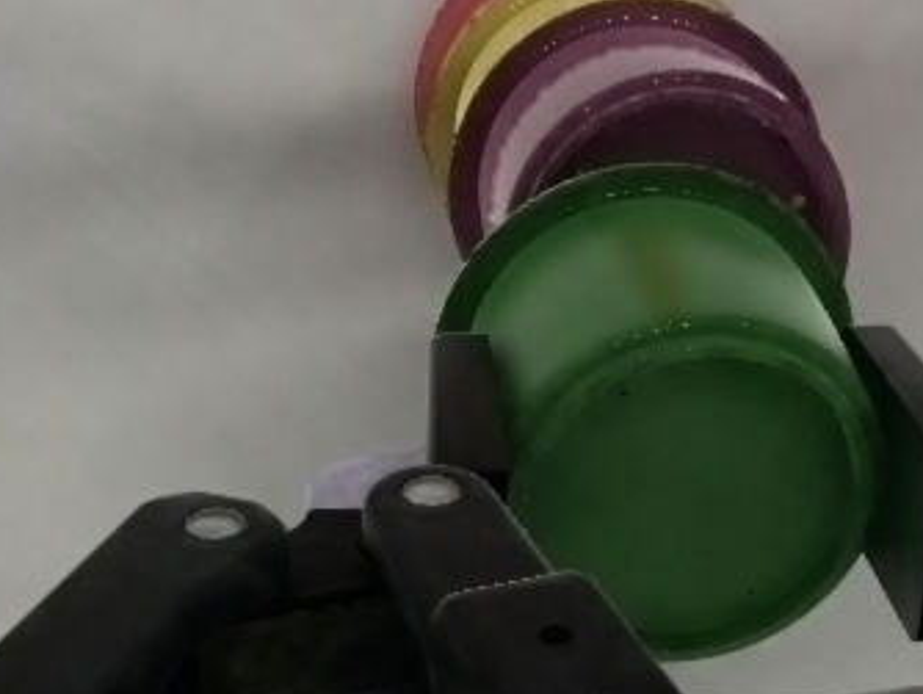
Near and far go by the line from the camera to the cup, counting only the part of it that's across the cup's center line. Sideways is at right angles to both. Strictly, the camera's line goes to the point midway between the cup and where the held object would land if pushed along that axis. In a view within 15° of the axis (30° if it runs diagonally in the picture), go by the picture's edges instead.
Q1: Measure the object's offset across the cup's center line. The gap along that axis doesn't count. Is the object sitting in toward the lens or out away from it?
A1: out
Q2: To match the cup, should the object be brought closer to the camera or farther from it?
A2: Closer
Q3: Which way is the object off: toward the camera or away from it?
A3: Away from the camera, 8.6 mm.
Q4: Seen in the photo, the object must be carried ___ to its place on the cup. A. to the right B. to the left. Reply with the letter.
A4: A
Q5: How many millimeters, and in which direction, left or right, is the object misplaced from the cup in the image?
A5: 11.2 mm, left
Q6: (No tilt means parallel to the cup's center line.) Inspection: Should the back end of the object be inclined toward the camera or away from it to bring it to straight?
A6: The back end should be inclined 5° toward the camera.
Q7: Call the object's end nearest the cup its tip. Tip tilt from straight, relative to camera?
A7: 5° toward the camera.
